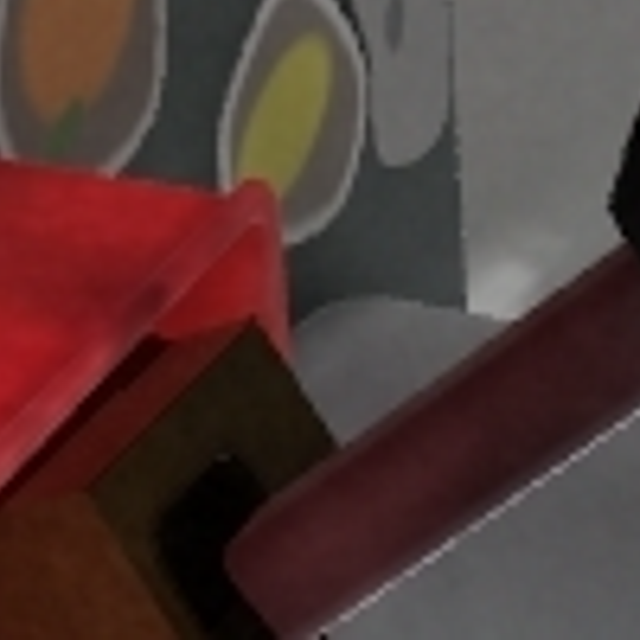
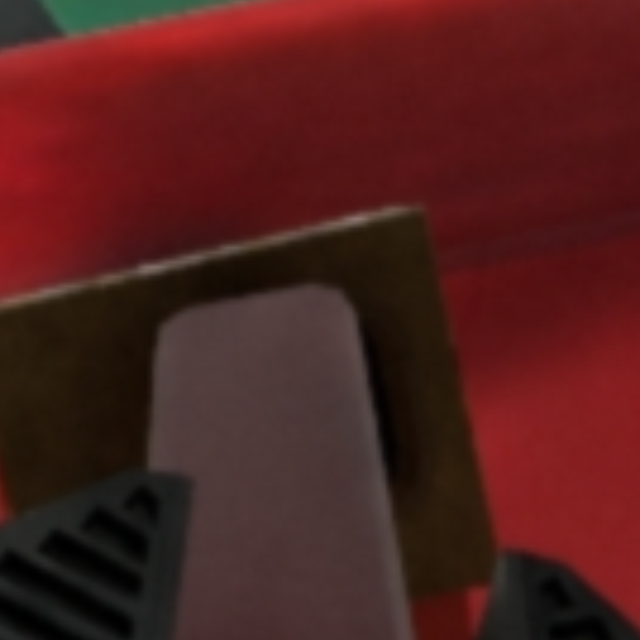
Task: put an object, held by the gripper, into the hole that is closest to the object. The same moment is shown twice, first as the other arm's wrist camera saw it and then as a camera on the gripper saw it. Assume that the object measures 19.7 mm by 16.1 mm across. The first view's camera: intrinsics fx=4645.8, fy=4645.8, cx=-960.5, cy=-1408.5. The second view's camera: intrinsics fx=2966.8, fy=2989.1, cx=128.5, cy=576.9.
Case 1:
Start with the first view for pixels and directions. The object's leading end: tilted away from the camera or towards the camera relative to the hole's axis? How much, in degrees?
towards, 5 degrees
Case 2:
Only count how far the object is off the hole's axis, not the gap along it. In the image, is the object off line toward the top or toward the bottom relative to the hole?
Toward the bottom
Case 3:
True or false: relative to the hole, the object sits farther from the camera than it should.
True
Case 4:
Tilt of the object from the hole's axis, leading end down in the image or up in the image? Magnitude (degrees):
down, 15 degrees
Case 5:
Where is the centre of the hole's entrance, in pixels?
[230, 549]
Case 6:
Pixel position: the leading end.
[284, 574]
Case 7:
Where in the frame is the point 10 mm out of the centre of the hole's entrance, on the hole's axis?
[278, 537]
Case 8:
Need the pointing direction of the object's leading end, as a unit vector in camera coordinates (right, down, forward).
[-0.49, 0.68, 0.54]
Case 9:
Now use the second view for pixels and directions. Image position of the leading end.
[263, 375]
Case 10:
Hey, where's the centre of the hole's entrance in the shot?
[296, 428]
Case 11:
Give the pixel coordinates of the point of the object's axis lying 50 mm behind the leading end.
[273, 546]
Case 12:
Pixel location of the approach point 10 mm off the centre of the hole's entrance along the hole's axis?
[313, 434]
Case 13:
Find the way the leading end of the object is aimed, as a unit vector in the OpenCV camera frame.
[0.03, -0.34, 0.94]
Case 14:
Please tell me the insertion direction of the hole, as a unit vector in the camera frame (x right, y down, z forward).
[-0.11, -0.10, 0.99]
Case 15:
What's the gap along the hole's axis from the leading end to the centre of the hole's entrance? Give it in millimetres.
4.1 mm
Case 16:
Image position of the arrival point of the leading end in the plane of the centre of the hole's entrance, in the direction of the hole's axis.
[257, 373]
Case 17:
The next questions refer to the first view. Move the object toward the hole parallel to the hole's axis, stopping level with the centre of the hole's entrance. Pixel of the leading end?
[264, 579]
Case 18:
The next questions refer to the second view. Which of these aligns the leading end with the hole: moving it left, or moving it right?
right
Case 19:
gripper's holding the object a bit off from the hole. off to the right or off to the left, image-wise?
to the left
